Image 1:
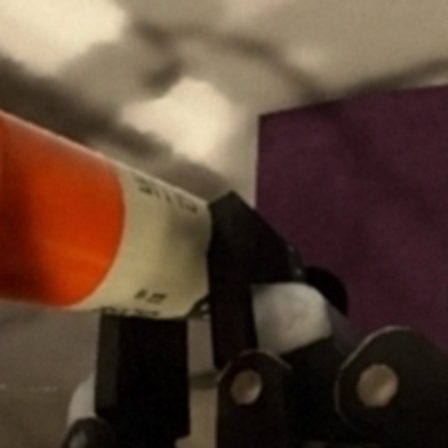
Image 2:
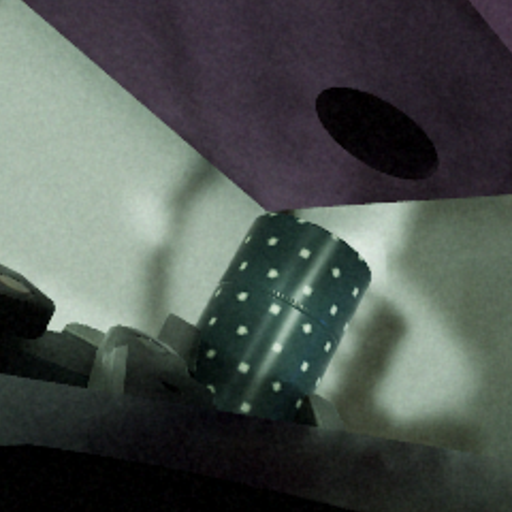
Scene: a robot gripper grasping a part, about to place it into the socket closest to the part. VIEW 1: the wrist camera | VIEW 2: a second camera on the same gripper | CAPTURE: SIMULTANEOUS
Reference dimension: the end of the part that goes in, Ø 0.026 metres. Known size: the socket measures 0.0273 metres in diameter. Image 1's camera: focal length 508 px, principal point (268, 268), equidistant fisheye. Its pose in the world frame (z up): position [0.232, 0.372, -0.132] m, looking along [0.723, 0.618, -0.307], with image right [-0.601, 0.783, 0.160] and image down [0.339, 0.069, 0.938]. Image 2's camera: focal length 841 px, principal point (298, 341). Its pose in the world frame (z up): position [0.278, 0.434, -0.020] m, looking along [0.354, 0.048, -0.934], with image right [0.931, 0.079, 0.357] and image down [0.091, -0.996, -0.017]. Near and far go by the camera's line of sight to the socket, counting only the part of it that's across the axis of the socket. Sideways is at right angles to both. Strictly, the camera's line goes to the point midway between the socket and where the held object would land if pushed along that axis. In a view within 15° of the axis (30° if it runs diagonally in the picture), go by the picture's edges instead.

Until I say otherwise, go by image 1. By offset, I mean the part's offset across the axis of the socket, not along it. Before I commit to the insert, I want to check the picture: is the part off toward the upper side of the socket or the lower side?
It's off toward the upper side in the picture.
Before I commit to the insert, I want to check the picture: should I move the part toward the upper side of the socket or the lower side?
Move it toward the lower side in the picture.
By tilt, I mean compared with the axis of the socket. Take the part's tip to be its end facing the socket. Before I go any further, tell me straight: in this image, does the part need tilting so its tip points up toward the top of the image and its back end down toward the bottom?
No
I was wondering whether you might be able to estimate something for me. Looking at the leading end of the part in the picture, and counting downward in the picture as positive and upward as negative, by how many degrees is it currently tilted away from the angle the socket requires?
-5°
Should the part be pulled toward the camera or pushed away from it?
pulled
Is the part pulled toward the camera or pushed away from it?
pushed
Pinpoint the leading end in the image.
(264, 279)
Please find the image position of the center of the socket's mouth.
(306, 307)
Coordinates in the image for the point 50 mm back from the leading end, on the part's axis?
(150, 250)
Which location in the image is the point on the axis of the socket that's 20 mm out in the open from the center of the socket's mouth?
(282, 296)
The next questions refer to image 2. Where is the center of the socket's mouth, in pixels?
(375, 135)
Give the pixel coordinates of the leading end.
(312, 250)
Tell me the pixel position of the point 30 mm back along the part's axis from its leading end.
(243, 384)
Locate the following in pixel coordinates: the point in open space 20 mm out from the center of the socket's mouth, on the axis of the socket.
(324, 218)
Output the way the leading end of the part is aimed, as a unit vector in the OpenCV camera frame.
[0.43, -0.86, 0.27]
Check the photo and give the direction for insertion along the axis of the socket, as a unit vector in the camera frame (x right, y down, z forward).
[0.51, -0.84, 0.21]
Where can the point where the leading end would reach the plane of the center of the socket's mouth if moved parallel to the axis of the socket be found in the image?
(374, 149)
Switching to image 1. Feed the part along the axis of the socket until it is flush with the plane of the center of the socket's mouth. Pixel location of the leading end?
(296, 294)
